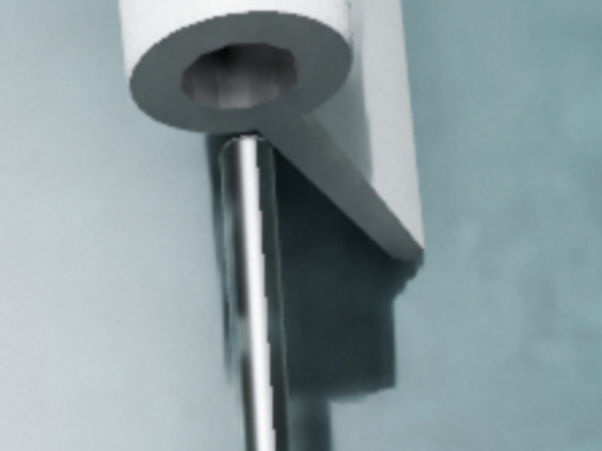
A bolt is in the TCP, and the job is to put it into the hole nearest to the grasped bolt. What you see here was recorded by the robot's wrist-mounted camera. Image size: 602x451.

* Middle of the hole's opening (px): (240, 77)
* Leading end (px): (245, 145)
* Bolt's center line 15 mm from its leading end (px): (257, 325)
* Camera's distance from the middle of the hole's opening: 11.7 cm
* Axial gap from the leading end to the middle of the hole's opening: 4.0 mm
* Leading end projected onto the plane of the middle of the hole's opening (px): (241, 98)
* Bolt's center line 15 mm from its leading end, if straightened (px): (262, 325)

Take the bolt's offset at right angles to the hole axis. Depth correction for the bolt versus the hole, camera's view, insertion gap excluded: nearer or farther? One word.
nearer

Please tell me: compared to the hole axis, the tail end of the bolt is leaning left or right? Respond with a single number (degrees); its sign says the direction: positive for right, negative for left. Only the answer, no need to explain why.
-2
